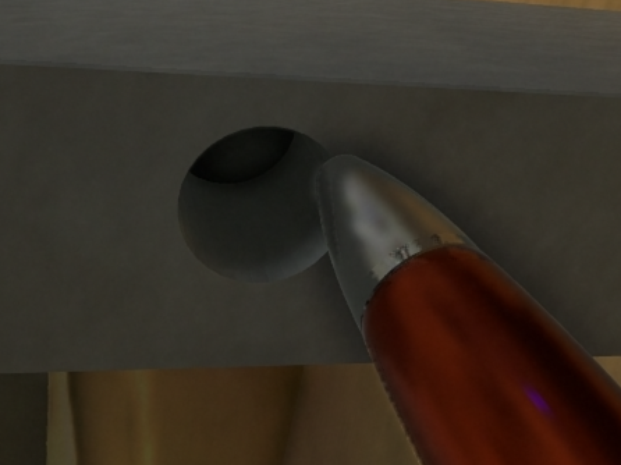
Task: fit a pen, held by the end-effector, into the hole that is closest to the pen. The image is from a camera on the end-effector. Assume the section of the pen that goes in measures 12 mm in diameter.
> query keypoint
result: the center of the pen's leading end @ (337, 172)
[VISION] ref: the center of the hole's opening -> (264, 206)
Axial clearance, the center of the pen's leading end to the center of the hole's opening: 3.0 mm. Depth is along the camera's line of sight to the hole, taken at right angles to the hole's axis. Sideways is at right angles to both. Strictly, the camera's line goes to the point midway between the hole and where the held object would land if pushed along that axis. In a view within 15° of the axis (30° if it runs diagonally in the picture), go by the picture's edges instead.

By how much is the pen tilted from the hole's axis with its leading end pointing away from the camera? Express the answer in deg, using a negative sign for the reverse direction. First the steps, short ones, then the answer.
If it were straight, the pen would be seen about 22° from end-on
It's seen about 45° from end-on
Its tail end leans 45 - 22 = 23° further from the camera, so its leading end points nearer to the camera
=> -23
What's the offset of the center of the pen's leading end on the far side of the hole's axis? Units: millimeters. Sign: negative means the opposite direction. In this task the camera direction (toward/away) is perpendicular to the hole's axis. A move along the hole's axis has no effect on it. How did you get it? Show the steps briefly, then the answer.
Leading end at (337, 172), hole at (264, 206)
Gap along the axis ≈ 3.0 mm
Pushed straight in, it lands at (329, 160)
Its miss has a component of 11.5 px nearer to the camera
Scale that way ≈ 11.77 px/mm
Offset = 11.5 / 11.77 = 1.0 mm
=> -1.0
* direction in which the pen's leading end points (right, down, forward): [-0.47, -0.54, 0.70]
